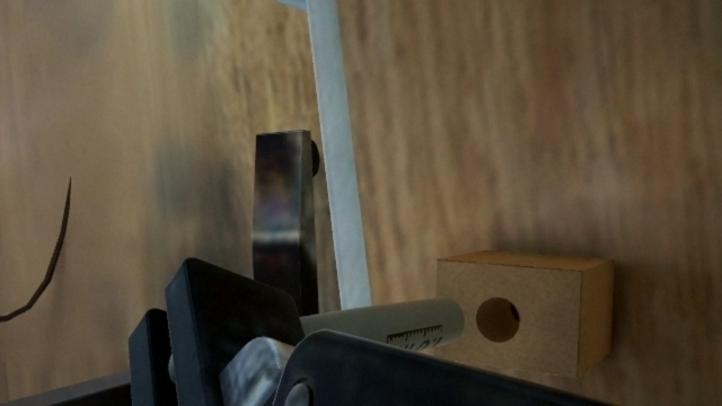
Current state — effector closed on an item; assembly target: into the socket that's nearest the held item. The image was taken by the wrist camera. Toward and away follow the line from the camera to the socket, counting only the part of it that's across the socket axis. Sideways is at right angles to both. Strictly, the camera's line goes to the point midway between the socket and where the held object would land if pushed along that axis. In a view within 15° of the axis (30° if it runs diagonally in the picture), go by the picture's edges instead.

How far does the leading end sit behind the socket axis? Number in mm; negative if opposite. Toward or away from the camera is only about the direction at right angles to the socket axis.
1.9
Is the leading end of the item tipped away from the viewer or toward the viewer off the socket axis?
toward
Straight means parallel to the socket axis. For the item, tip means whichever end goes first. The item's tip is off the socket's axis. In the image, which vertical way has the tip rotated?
Down
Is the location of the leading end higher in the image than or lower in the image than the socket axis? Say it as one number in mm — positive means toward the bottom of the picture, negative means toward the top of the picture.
-4.7
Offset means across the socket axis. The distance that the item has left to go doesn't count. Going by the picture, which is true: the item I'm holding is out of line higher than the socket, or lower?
higher
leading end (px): (443, 320)
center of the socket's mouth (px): (497, 319)
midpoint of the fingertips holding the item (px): (209, 314)
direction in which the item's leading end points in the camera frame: [0.53, 0.03, 0.85]
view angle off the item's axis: 27°
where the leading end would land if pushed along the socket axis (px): (484, 305)
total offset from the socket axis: 5.1 mm
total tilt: 6°
